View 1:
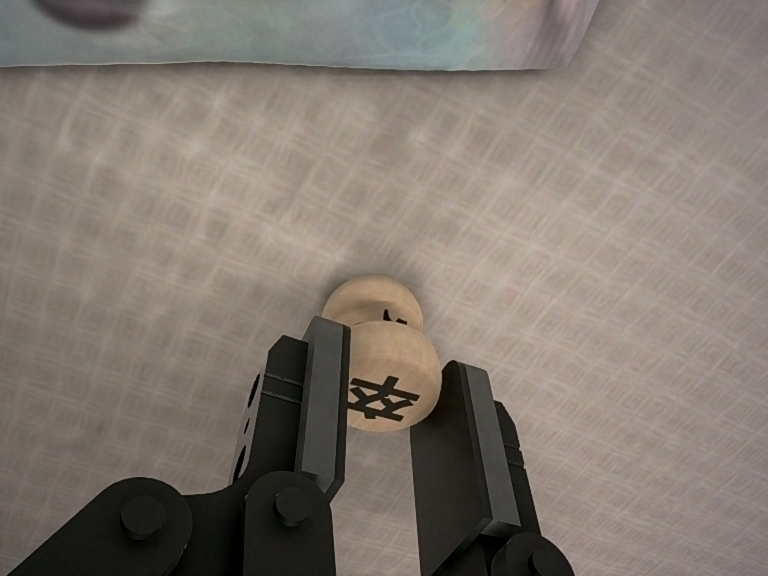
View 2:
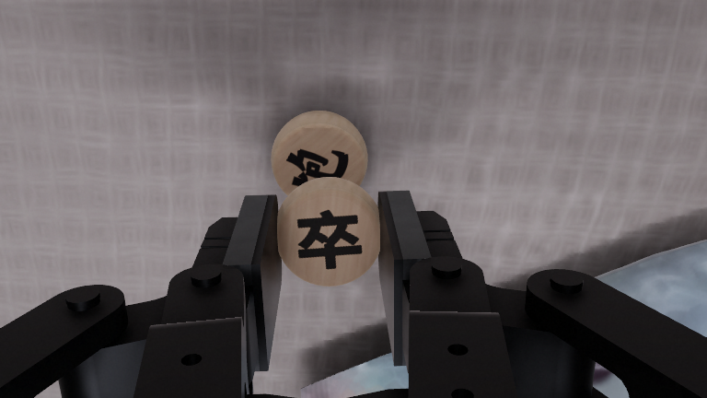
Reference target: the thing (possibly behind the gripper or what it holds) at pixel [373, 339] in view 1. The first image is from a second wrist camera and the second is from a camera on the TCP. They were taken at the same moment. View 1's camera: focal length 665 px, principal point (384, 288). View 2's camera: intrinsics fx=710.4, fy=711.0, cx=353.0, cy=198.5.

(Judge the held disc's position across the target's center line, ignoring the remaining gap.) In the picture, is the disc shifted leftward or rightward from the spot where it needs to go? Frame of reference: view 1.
It's shifted rightward.
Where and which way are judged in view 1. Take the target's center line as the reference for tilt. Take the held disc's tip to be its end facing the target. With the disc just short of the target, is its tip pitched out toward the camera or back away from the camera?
Out toward the camera
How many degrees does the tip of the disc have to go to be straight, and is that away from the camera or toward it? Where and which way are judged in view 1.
8°, away from the camera
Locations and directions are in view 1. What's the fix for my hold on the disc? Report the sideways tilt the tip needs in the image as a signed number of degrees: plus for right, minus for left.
-6°
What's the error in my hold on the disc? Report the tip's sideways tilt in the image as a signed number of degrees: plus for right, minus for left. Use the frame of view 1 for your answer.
6°
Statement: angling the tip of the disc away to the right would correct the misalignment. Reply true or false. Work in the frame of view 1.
false
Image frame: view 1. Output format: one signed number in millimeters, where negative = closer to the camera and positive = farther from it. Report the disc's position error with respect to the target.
-6.9
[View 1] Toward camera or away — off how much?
6.9 mm toward the camera.
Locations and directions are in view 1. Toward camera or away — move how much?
6.9 mm away from the camera.
